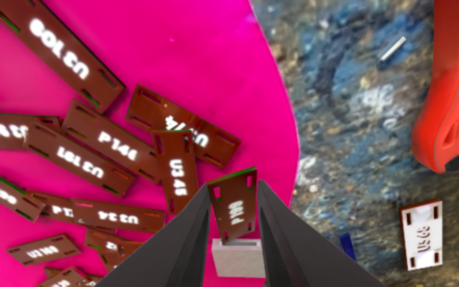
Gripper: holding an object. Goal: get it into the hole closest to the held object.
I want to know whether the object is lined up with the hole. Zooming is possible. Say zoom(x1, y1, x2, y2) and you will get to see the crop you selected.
zoom(180, 100, 330, 250)
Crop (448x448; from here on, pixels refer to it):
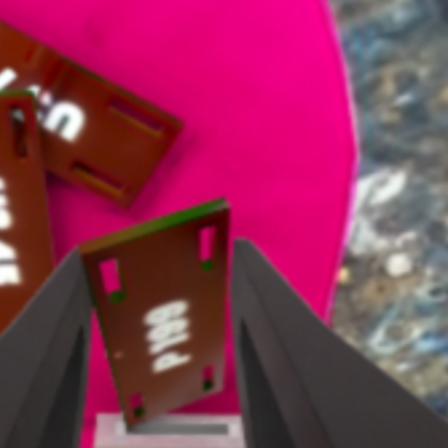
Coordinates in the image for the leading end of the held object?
(173, 404)
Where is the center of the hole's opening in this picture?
(176, 429)
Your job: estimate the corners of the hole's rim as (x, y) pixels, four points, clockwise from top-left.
(125, 422), (228, 424), (229, 435), (124, 434)
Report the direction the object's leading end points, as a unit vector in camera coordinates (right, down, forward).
[0.07, 0.73, 0.68]
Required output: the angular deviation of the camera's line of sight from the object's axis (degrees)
22
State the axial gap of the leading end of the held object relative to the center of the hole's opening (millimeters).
9
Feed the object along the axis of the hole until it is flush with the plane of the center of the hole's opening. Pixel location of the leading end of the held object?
(174, 421)
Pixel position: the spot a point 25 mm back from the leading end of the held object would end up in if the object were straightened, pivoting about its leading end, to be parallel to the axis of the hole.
(170, 351)
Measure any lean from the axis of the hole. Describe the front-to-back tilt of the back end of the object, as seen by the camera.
Leaning toward the camera
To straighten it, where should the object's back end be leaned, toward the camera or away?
It should be leaned away from the camera.
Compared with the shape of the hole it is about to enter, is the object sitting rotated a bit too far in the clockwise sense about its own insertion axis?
No
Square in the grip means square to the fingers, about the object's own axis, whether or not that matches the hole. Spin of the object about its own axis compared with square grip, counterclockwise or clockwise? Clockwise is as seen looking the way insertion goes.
counterclockwise
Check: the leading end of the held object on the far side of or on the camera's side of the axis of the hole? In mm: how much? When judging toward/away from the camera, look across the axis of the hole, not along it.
2 mm to the far side
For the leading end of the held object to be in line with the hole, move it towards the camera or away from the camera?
towards
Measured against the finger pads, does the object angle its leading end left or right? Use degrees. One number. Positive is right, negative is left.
3
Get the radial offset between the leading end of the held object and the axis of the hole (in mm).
2
